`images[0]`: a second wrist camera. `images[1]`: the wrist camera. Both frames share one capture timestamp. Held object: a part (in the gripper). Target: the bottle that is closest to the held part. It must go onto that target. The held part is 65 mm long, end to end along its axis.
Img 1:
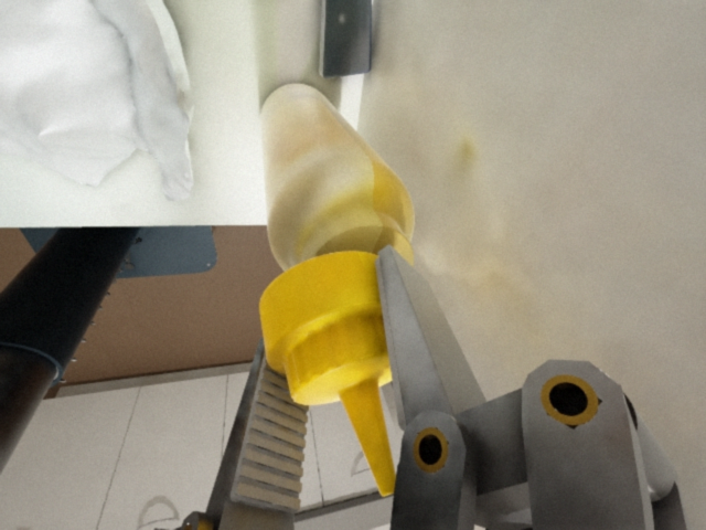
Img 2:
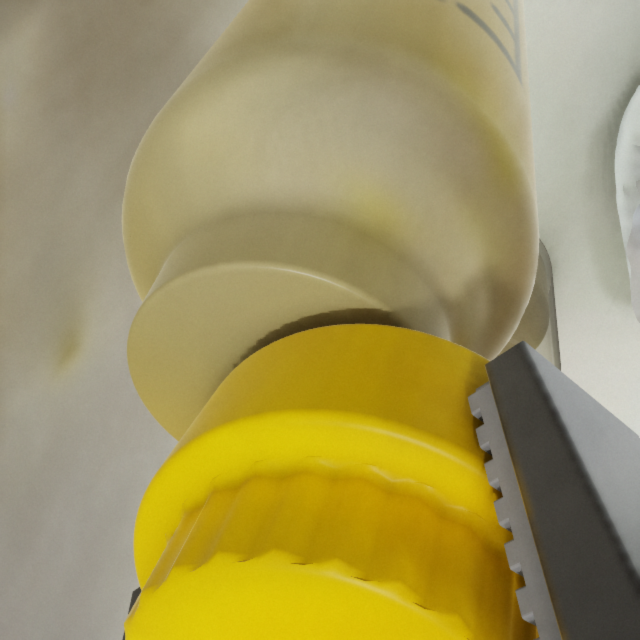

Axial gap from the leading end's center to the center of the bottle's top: 13 mm
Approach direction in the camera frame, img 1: [-0.24, -0.61, 0.75]
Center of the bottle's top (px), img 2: [280, 396]

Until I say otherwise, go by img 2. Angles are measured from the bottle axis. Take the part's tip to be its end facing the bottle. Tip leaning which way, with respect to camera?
Away from the camera.

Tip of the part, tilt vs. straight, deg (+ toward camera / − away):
-13°
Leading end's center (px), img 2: [380, 495]
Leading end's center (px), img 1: [330, 295]
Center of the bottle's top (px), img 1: [362, 274]
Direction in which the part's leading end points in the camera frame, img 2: [0.26, -0.44, 0.86]
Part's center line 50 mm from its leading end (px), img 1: [372, 434]
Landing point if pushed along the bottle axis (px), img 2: [390, 422]
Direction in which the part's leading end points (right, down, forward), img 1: [-0.30, -0.78, 0.56]
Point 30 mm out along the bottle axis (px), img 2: [225, 576]
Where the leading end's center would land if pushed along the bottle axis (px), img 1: [324, 274]
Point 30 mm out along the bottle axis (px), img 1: [383, 325]

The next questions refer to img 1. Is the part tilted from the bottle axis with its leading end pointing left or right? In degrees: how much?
0°

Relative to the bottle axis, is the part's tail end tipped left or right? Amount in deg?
0°
